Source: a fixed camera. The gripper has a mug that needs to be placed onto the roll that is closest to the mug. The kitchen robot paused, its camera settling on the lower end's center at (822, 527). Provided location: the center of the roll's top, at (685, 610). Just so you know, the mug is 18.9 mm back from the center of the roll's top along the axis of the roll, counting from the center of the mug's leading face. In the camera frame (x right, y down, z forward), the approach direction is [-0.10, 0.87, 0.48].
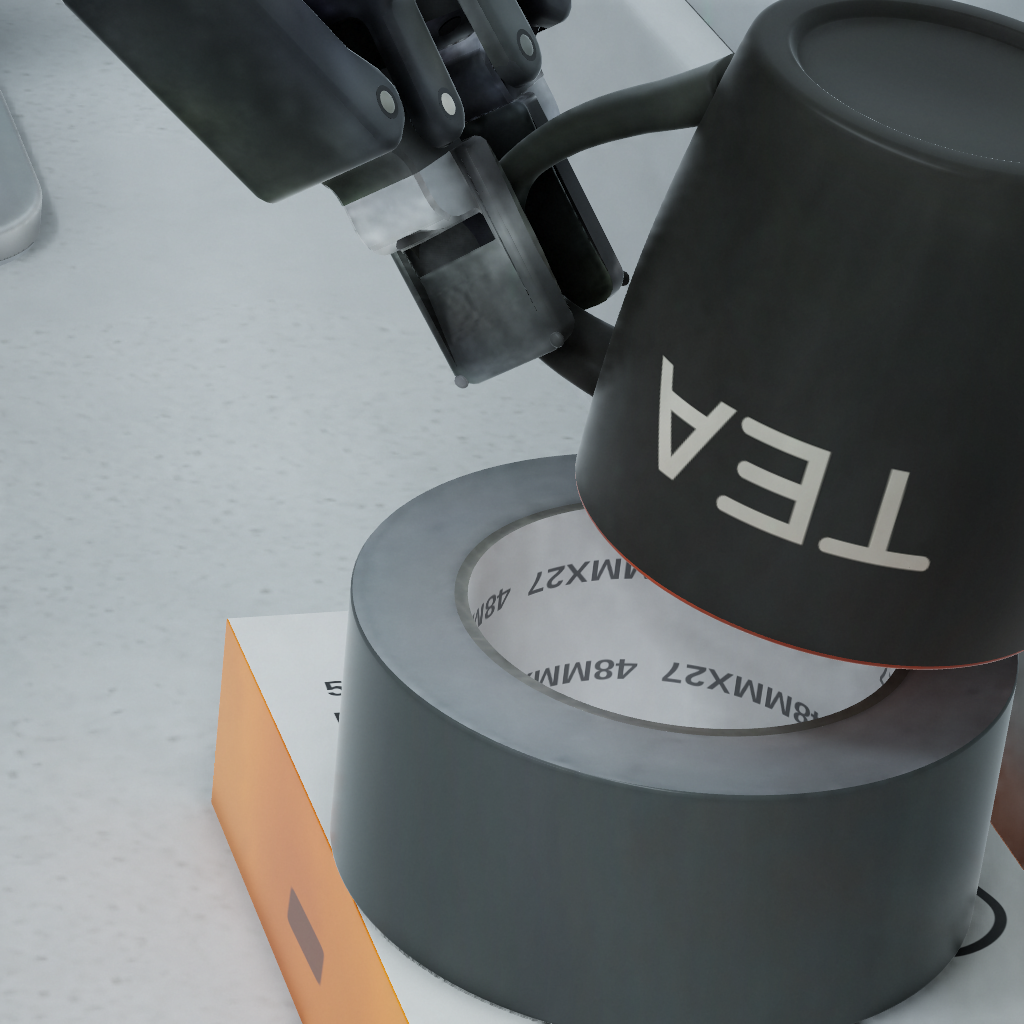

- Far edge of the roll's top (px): (713, 458)
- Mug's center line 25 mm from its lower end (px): (861, 402)
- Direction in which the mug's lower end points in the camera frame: [-0.22, 0.84, 0.49]
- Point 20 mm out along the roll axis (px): (700, 510)
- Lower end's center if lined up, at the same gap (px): (699, 515)
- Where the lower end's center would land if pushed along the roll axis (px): (807, 622)
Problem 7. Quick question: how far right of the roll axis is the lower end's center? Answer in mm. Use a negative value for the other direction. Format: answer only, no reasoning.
21.2
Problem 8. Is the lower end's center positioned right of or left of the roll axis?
Right
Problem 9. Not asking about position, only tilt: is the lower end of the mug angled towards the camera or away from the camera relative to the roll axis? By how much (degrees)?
1° away
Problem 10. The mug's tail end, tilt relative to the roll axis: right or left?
Right
